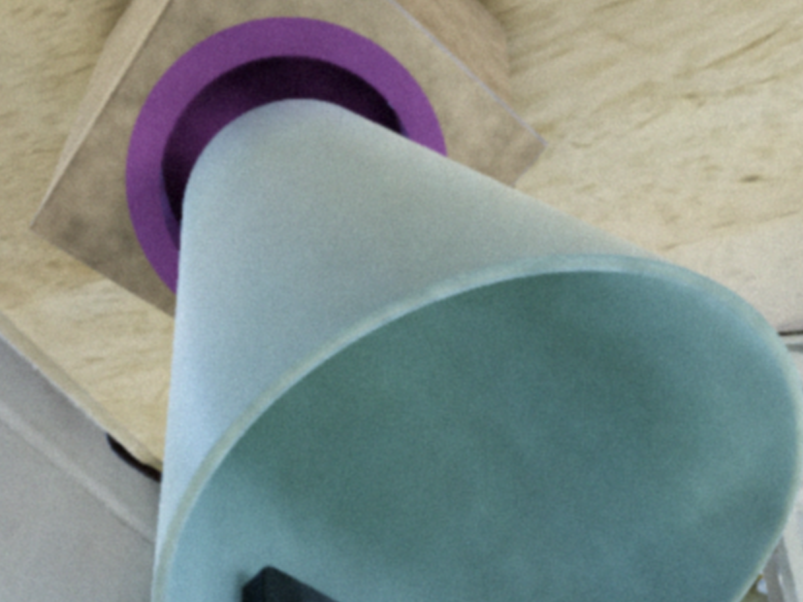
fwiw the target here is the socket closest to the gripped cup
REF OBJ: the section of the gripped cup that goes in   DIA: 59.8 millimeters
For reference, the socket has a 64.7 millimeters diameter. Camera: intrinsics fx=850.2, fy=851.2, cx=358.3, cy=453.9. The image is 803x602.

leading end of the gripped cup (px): (296, 215)
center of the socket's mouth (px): (291, 195)
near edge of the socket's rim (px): (259, 58)
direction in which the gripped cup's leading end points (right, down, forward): [-0.27, -0.58, 0.77]
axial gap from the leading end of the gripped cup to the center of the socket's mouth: 5.2 mm
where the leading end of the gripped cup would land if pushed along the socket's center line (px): (294, 208)
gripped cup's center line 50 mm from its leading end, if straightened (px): (316, 301)
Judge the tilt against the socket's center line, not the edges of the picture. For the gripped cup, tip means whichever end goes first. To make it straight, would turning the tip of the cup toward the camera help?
No
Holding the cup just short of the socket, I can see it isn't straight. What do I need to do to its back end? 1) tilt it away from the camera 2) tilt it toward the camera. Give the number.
2
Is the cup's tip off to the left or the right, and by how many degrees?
The left, 6.9°
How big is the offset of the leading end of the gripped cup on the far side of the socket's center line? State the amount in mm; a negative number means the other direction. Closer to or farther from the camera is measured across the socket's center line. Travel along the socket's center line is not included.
3.3
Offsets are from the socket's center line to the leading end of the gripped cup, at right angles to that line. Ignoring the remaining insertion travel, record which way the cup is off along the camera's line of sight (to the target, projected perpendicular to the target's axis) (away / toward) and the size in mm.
Away, 3.3 mm
